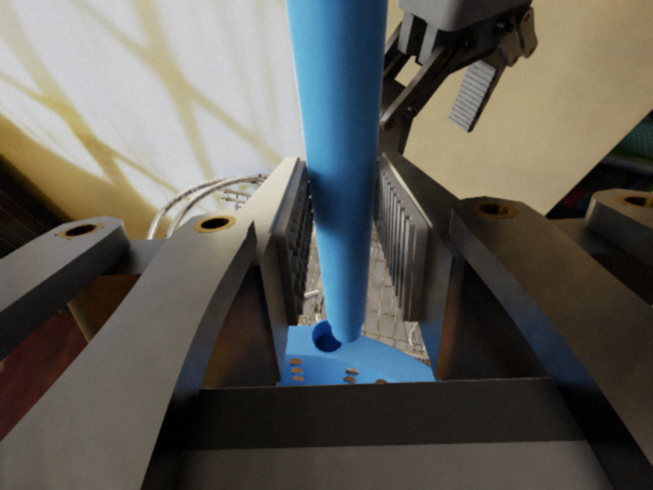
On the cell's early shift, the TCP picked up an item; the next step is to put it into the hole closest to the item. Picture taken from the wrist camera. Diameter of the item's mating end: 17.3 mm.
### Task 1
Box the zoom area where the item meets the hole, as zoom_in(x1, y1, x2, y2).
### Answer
zoom_in(280, 270, 390, 380)
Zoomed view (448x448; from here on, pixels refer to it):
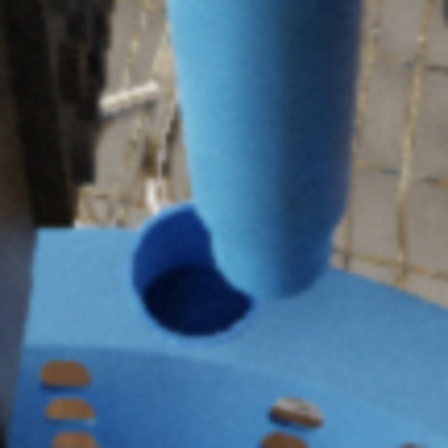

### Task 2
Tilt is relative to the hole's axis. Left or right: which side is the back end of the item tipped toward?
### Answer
Left

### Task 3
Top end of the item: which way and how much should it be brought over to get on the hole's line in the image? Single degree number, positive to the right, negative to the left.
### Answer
6°

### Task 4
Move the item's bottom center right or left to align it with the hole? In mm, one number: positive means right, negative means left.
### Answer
-10

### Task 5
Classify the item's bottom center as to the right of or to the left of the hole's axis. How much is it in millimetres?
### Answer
10 mm right

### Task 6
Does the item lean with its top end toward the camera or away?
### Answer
away

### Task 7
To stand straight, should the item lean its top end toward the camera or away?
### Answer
toward

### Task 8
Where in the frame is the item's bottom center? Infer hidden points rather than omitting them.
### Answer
[272, 244]

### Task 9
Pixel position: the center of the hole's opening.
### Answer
[197, 271]

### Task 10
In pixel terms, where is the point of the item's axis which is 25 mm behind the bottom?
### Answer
[270, 158]

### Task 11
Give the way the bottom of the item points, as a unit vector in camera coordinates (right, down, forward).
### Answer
[0.06, 0.64, 0.76]

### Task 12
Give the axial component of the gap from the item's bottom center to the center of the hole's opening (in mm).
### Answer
13

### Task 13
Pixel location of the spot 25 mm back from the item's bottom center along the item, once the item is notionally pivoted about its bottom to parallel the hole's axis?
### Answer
[287, 180]

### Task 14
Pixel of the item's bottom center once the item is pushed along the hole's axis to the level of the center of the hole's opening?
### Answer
[266, 272]
